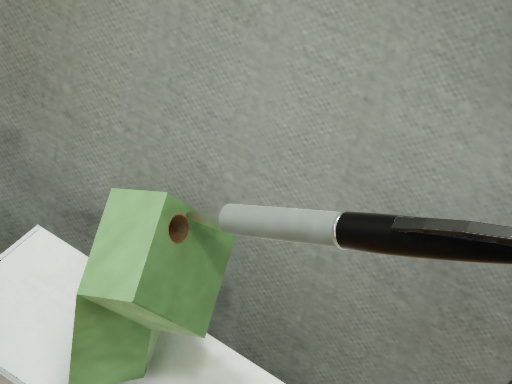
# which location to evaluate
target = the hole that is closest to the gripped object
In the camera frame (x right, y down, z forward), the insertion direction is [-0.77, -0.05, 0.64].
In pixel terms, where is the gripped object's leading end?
(187, 215)

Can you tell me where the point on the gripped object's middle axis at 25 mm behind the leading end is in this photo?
(242, 220)

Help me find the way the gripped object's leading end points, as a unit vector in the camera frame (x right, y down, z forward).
[-0.76, -0.06, 0.64]

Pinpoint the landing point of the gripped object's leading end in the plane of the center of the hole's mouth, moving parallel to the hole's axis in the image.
(182, 214)

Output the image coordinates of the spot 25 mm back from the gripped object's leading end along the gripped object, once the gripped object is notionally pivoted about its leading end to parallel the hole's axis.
(242, 219)

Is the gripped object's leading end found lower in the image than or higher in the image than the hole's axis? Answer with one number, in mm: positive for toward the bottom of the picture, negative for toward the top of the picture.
-5.1

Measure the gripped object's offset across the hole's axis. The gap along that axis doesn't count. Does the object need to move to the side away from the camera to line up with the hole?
No

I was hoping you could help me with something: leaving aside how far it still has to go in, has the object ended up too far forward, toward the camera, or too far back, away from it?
back

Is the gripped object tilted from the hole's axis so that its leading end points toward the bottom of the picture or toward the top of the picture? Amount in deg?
0 degrees

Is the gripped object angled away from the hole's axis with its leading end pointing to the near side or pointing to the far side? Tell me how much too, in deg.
0 degrees
